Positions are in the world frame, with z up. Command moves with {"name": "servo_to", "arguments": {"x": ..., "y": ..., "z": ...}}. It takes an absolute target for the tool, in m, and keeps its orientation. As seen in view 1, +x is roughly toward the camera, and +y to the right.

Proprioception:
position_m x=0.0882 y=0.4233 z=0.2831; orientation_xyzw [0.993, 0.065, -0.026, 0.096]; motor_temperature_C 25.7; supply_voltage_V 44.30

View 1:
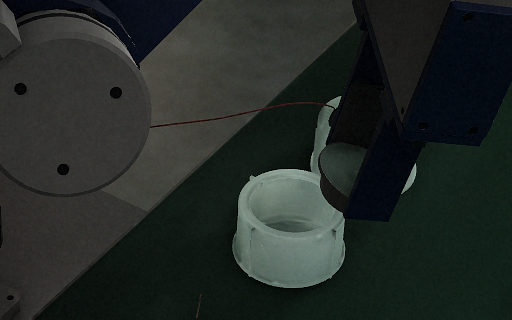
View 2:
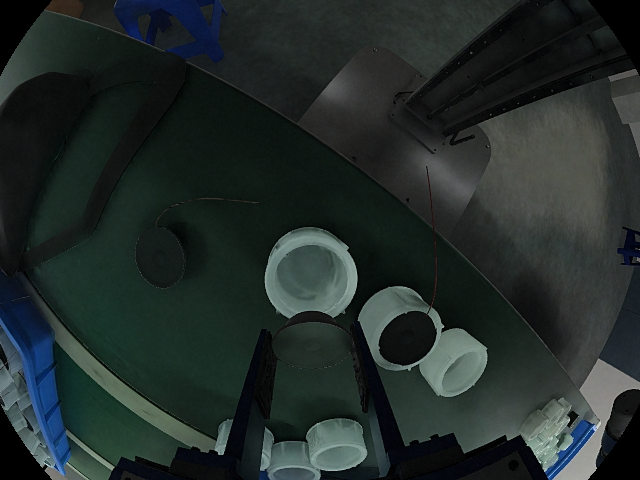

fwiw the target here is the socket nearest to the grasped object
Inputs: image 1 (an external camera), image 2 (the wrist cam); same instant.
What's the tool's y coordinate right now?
0.4233
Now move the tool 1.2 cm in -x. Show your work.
Now at x=0.0882 y=0.4233 z=0.2831
Move by x=-0.0120 y=0.0000 z=0.0000
x: 0.0882 - 0.0120 = 0.0762
y: 0.4233 + 0.0000 = 0.4233
z: 0.2831 + 0.0000 = 0.2831
Answer: {"name": "servo_to", "arguments": {"x": 0.0762, "y": 0.4233, "z": 0.2831}}
